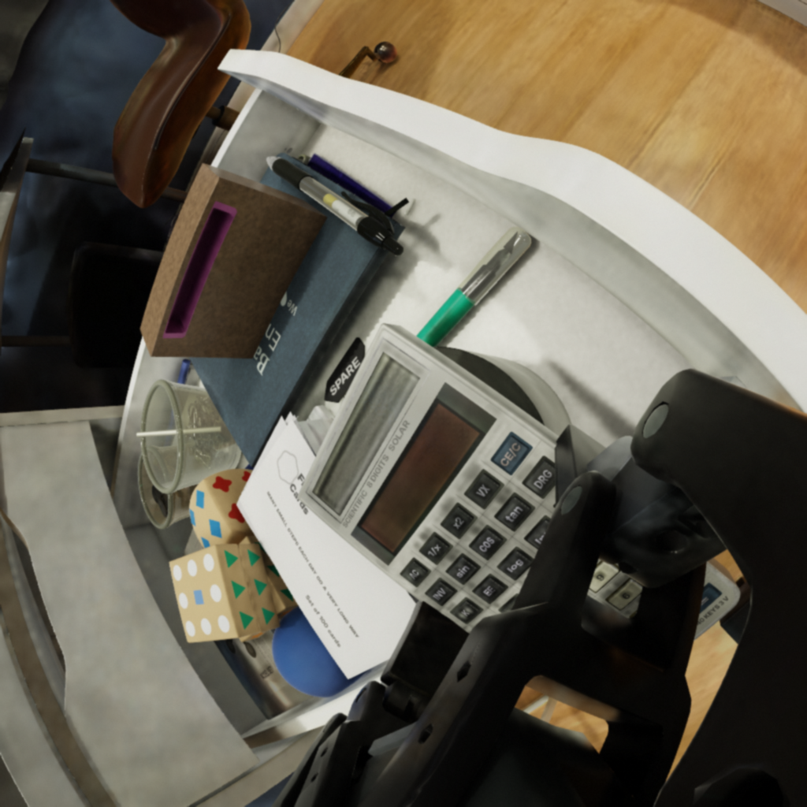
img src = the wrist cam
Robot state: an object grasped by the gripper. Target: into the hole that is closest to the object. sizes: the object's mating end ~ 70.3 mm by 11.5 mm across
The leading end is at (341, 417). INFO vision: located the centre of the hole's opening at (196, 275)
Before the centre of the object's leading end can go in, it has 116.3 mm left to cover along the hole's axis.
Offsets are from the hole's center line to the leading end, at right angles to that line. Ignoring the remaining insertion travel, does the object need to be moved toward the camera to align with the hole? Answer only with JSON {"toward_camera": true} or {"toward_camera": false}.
{"toward_camera": false}

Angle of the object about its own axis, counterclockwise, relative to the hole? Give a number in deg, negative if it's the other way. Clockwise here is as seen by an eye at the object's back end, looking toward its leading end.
2

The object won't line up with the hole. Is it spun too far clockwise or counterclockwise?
It's spun 2° too far counterclockwise.

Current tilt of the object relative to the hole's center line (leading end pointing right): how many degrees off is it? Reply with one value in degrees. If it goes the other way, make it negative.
-11

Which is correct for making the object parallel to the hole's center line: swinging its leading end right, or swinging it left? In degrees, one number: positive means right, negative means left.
11

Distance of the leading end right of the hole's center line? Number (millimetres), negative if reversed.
12.6

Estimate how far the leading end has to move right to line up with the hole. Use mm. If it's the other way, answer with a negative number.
-12.6

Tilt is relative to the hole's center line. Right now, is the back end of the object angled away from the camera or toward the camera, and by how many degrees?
Away from the camera, 5 degrees
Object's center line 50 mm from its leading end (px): (467, 516)
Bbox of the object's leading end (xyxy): [296, 322, 398, 497]
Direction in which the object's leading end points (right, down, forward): [-0.78, -0.58, 0.25]
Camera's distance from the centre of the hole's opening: 21.1 cm
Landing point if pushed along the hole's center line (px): (212, 253)
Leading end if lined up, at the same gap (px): (316, 447)
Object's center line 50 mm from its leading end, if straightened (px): (446, 538)
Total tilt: 12°
